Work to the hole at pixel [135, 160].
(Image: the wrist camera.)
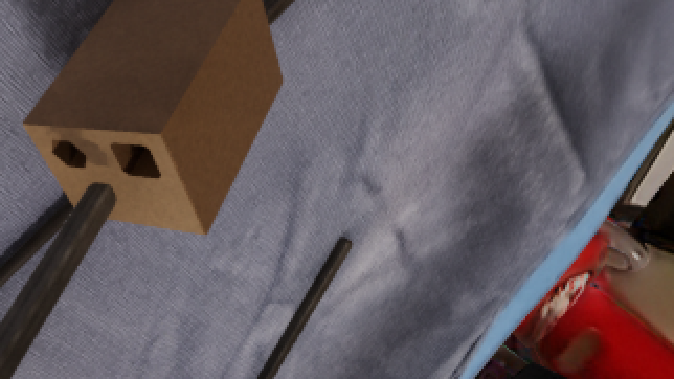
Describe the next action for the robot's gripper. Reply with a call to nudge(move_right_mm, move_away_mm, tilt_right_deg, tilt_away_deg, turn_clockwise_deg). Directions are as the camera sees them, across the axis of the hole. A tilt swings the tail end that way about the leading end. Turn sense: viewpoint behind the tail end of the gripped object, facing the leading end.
nudge(2.5, -7.0, 0, 7, -2)
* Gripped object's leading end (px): (106, 189)
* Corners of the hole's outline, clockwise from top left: (107, 142), (147, 145), (163, 179), (124, 174)
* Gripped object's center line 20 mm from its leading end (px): (66, 252)
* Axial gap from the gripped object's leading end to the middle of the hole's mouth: 6.4 mm
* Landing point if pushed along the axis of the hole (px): (118, 169)
